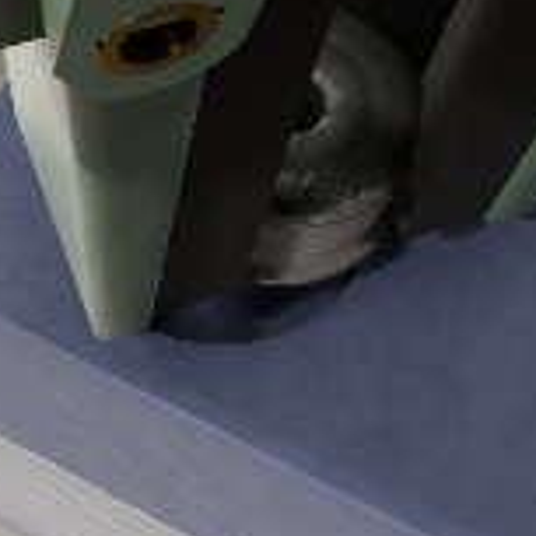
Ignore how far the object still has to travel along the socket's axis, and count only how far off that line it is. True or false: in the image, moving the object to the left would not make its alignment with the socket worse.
True
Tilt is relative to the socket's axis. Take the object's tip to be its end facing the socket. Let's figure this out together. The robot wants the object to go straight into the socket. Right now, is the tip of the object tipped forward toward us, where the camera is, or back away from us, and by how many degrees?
Back away from us, 11.0 degrees.
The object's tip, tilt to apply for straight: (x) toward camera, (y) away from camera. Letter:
x
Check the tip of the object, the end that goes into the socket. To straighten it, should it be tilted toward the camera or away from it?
Toward the camera
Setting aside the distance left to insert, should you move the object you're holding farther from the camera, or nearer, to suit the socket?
Nearer
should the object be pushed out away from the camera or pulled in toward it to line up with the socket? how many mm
pulled in toward the camera, 2.3 mm
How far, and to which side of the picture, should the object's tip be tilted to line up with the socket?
4.0° to the right
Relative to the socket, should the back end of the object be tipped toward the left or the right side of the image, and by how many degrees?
Toward the left side, 4.0 degrees
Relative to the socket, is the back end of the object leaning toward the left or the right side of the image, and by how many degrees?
Toward the right side, 4.0 degrees
